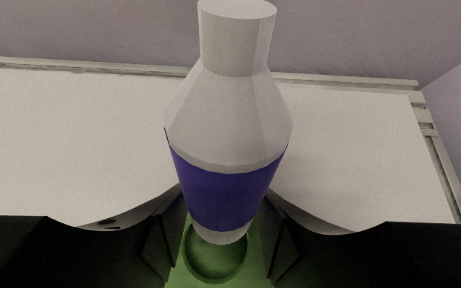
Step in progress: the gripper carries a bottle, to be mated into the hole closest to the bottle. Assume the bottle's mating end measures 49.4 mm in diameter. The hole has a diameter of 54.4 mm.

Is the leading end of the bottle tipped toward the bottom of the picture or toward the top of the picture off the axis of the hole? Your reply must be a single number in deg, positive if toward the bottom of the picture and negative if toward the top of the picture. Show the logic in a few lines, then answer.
Leading end at (221, 211)
50 mm back along its center line: (224, 180)
If it were straight, that would be at (221, 208)
The difference has a component of 27.9 px toward the top of the picture
At about 1.74 px/mm, that's 27.9 / 1.74 = 16.0 mm
Its back end leans asin(16.0 / 50) = 19° that way, so its leading end points toward the bottom of the picture
Answer: 19

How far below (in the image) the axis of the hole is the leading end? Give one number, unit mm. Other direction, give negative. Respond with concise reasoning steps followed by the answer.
Leading end at (221, 211), hole at (215, 244)
Gap along the axis ≈ 8.8 mm
Pushed straight in, it lands at (221, 211)
Its miss has a component of 32.6 px toward the top of the picture
Scale that way ≈ 1.31 px/mm
Offset = 32.6 / 1.31 = 24.9 mm
Answer: -24.9
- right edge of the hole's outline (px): (249, 243)
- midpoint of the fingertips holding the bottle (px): (223, 182)
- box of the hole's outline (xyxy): [181, 208, 249, 284]
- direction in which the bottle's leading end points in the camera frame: [-0.06, 0.64, 0.77]
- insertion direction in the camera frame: [-0.04, 0.36, 0.93]
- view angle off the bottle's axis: 20°
